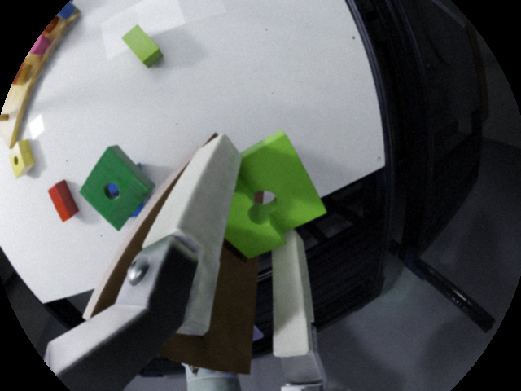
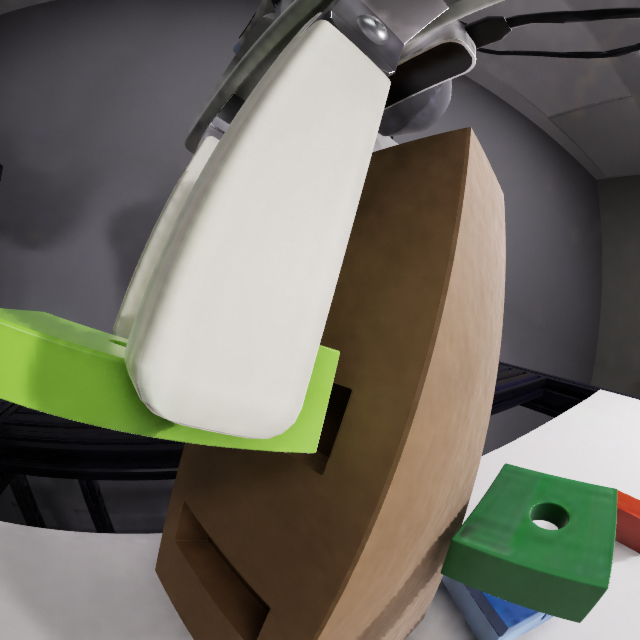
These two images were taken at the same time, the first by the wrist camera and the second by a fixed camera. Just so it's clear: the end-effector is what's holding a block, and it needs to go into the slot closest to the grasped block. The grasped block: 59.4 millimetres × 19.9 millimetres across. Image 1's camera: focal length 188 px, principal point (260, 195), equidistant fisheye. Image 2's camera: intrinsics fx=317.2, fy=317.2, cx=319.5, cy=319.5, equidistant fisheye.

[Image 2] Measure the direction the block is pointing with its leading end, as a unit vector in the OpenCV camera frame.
[0.74, 0.29, 0.60]

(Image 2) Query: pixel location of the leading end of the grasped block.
(255, 378)

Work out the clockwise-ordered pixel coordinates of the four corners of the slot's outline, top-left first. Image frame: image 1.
(195, 192), (249, 243), (247, 264), (183, 212)

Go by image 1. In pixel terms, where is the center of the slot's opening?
(221, 230)

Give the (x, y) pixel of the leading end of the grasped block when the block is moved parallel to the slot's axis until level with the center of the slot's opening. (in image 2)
(286, 387)

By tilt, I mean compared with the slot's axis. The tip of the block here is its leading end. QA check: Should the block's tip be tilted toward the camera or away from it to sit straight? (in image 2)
The tip should be tilted 5° away from the camera.

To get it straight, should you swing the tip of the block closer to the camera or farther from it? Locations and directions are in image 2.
farther

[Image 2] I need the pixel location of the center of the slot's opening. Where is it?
(264, 398)

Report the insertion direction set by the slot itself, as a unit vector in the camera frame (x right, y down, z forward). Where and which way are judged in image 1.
[-0.80, 0.46, 0.38]

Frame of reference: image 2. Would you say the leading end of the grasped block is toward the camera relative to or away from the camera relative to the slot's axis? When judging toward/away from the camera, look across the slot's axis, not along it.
toward

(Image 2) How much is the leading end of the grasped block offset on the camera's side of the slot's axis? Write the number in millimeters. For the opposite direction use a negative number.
+9

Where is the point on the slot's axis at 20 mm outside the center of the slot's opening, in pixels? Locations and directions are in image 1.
(242, 219)

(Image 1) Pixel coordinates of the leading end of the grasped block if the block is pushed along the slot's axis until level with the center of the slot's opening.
(211, 229)

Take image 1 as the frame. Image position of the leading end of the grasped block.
(222, 223)

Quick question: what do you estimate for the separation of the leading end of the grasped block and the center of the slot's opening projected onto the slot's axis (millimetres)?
11 mm

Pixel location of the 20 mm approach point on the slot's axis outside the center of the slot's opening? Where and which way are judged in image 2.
(206, 382)

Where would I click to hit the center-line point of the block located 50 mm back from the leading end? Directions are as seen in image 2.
(59, 323)

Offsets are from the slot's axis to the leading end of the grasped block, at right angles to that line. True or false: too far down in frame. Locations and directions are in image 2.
False

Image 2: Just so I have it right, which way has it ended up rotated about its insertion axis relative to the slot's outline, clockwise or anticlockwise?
Anticlockwise

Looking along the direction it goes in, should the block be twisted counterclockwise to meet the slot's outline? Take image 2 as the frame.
No.

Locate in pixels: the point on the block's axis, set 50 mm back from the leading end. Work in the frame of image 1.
(294, 187)

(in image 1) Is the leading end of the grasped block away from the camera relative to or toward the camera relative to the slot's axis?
toward

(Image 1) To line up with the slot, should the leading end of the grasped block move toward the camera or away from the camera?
away

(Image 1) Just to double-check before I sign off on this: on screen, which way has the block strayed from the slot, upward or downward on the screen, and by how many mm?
Upward, 4 mm
